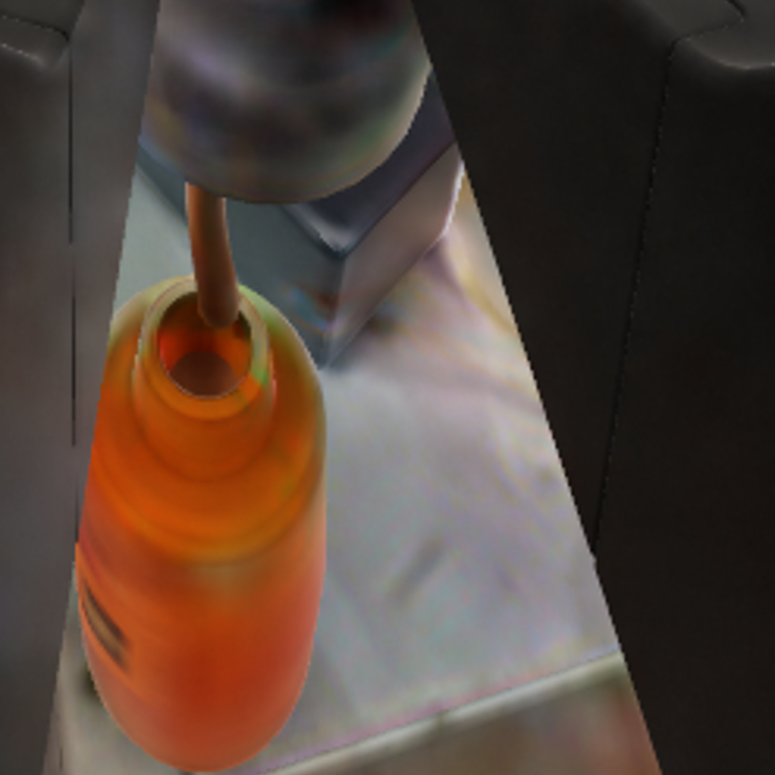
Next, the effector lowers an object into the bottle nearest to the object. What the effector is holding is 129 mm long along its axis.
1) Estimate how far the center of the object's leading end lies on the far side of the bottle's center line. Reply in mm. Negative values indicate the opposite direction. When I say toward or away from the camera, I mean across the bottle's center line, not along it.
5
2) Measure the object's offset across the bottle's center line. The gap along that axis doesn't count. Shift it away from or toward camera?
Toward
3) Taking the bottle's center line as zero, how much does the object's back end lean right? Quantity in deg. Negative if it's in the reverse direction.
1
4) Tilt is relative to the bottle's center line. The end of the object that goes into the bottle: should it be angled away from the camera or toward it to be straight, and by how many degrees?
Toward the camera, 9°
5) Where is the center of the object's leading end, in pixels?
(218, 306)
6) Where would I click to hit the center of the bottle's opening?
(205, 343)
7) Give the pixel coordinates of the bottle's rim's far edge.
(207, 293)
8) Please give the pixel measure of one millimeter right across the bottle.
6.3
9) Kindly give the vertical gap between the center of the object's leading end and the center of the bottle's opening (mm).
1
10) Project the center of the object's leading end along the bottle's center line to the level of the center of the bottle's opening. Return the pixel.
(218, 310)
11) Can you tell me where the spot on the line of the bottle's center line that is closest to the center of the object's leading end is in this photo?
(205, 339)
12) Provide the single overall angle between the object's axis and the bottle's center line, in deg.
9
